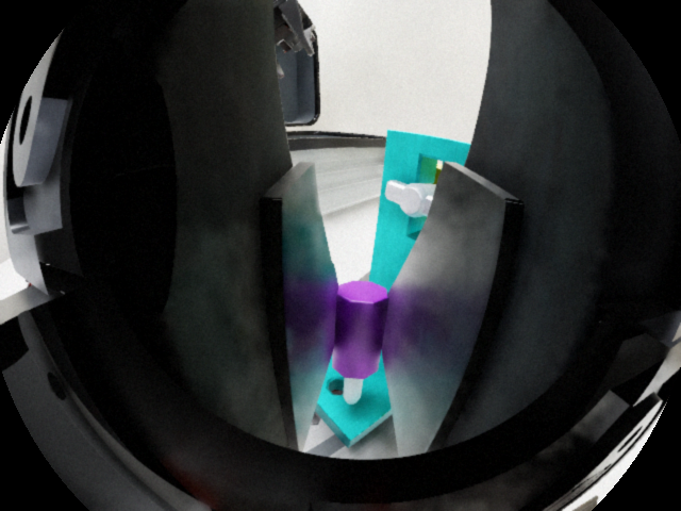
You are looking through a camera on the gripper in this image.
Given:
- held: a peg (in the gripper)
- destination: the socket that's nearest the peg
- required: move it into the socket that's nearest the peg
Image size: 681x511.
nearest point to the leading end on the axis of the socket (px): (338, 383)
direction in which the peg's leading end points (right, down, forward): [-0.04, 0.96, 0.28]
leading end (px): (351, 400)
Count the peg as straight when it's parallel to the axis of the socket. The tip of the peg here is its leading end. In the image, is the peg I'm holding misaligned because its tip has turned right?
Yes
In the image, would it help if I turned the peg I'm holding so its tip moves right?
No
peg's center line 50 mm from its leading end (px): (360, 307)
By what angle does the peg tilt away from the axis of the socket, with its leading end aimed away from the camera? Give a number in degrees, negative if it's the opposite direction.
-13.2
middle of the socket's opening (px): (338, 385)
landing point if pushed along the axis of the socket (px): (350, 402)
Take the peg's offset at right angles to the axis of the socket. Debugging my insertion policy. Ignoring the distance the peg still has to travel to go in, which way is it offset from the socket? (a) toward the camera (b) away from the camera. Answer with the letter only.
a
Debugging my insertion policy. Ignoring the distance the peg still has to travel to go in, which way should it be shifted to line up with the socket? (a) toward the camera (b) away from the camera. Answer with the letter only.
b
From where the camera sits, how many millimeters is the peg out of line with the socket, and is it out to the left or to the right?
7.2 mm, to the right
